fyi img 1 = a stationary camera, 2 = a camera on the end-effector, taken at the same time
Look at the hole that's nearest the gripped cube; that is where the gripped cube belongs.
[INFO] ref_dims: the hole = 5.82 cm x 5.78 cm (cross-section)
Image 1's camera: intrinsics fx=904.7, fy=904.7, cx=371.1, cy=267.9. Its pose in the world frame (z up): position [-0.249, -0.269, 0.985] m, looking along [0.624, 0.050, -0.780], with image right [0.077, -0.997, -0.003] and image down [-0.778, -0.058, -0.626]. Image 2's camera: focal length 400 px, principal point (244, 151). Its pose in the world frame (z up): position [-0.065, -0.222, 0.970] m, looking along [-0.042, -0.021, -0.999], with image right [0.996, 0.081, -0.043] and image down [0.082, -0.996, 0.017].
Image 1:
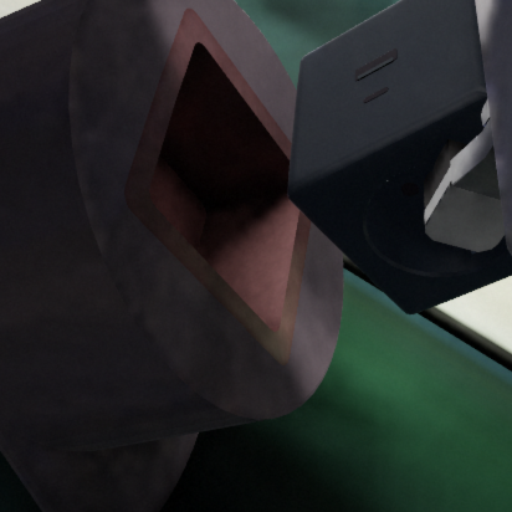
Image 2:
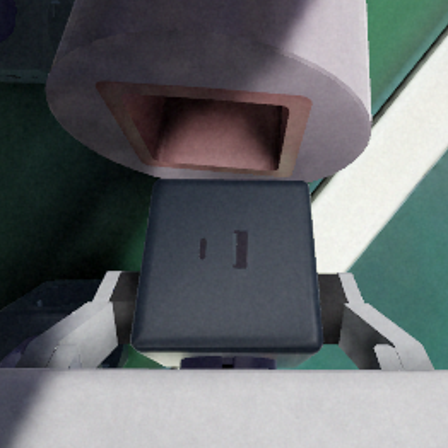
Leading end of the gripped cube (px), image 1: (349, 189)
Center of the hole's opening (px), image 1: (237, 187)
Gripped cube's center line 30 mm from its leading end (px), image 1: (442, 144)
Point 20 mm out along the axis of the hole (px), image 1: (303, 167)
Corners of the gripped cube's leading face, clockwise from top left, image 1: (295, 62), (400, 182), (403, 318), (281, 199)
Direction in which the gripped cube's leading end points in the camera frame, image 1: [-0.83, 0.36, 0.42]
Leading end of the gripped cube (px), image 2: (232, 207)
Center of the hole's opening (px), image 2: (210, 138)
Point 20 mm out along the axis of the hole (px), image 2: (203, 185)
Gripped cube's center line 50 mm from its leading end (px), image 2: (229, 336)
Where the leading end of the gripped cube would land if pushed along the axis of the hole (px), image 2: (237, 161)
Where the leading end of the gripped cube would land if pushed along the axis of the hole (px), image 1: (283, 208)
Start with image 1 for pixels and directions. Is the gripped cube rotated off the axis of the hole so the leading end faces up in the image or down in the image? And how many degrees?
Down, 9°
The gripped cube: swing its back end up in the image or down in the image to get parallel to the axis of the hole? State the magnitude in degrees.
Down, 9°
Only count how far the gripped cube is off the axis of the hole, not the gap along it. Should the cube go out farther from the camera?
No
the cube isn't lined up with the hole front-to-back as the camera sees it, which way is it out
back, away from the camera
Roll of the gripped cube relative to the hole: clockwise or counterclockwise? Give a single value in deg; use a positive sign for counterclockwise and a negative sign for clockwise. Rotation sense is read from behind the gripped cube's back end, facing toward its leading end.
0
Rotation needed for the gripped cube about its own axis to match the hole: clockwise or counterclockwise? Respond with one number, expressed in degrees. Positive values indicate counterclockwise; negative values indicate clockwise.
0
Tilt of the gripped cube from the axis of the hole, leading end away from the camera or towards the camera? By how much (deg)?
Away, 2°
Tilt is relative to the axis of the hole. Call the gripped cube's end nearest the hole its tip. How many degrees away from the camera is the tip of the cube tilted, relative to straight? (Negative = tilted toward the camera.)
2°
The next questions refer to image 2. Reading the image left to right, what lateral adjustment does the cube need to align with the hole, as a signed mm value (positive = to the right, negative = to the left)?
-12.5 mm
